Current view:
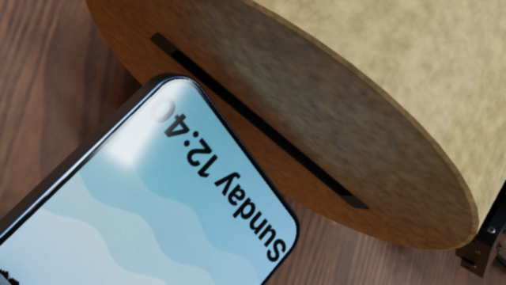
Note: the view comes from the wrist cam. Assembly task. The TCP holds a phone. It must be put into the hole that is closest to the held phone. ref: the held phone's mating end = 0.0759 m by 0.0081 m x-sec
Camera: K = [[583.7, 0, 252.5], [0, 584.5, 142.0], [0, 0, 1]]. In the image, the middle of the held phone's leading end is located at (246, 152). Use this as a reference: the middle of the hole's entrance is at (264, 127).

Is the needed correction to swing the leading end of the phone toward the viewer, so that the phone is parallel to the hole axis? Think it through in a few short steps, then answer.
If it were straight, the phone would be seen about 76° from end-on
It's seen about 73° from end-on
Its tail end leans 76 - 73 = 3° toward the viewer, so its leading end points away from the viewer
Answer: yes
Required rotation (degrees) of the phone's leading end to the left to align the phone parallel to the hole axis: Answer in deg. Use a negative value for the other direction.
8
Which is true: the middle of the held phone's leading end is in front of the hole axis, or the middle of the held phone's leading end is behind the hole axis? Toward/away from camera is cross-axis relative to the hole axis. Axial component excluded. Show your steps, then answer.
Leading end at (246, 152), hole at (264, 127)
Gap along the axis ≈ 12.5 mm
Pushed straight in, it lands at (267, 121)
Its miss has a component of 7.1 px toward the viewer
Scale that way ≈ 0.91 px/mm
Offset = 7.1 / 0.91 = 7.8 mm
Answer: in front
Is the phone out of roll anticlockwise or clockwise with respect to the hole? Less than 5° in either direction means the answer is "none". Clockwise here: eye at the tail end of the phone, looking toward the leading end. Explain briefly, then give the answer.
Across its leading end, its midline runs from (186, 71) to (296, 220)
Matched to the hole, that would run from (173, 73) to (313, 225)
So it's rolled about 17° clockwise
Answer: clockwise
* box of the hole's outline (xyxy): [169, 49, 354, 196]
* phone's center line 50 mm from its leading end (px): (133, 274)
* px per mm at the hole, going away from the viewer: 0.9
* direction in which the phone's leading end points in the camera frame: [0.65, -0.69, 0.32]
